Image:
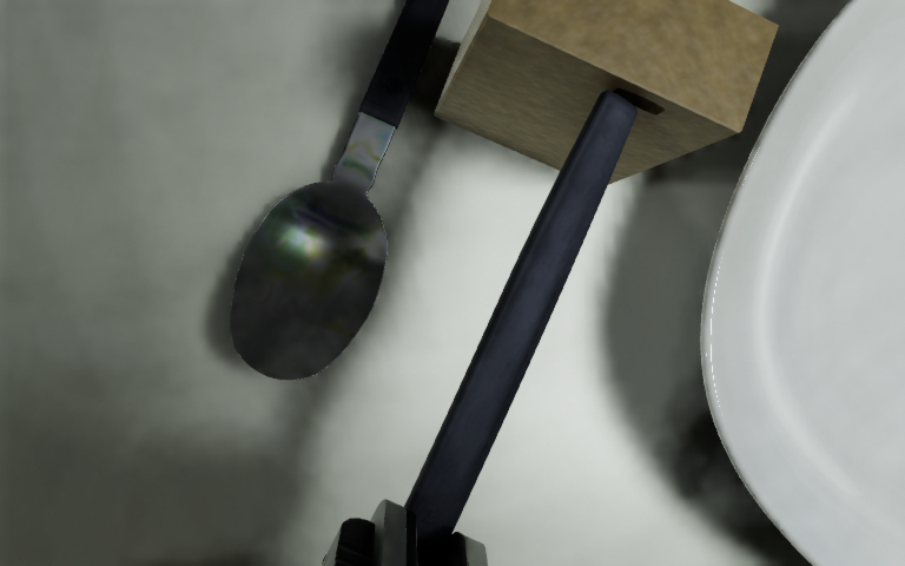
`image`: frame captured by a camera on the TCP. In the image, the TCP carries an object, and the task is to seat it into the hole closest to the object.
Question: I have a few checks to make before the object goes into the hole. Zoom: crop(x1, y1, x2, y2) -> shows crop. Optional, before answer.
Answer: crop(500, 40, 720, 260)
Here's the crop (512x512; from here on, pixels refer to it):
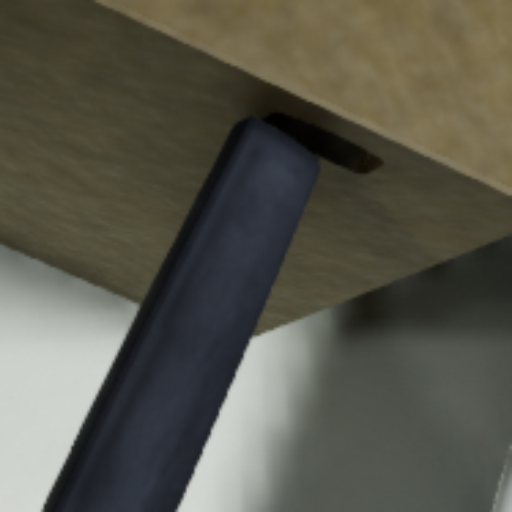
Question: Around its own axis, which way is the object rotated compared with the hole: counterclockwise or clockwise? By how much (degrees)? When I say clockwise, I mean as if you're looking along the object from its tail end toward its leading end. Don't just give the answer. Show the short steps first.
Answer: Across its leading end, its midline runs from (246, 110) to (320, 160)
Matched to the hole, that would run from (242, 112) to (324, 158)
So it's rolled about 10° clockwise
Answer: clockwise, 10 degrees
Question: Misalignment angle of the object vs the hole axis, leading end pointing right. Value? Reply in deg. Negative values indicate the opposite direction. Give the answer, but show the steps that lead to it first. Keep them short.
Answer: Leading end at (283, 135)
30 mm back along its center line: (150, 425)
If it were straight, that would be at (174, 433)
The difference has a component of 25.3 px left
At about 10.94 px/mm, that's 25.3 / 10.94 = 2.3 mm
Its tail end leans asin(2.3 / 30) = 4° that way, so its leading end points right
Answer: 4
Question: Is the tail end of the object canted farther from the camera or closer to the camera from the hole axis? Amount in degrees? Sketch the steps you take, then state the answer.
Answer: If it were straight, the object would be seen about 66° from end-on
It's seen about 67° from end-on
Its tail end leans 67 - 66 = 1° farther from the camera, so its leading end points closer to the camera
Answer: farther, 1 degree
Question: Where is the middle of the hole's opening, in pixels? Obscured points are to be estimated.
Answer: (321, 143)
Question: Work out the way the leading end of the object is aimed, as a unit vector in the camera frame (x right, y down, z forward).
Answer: [0.42, -0.90, 0.06]
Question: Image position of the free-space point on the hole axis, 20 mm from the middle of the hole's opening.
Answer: (249, 341)
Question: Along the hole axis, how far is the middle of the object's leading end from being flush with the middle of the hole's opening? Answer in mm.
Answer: 0.6 mm
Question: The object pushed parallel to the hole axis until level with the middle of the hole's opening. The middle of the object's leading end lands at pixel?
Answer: (285, 130)
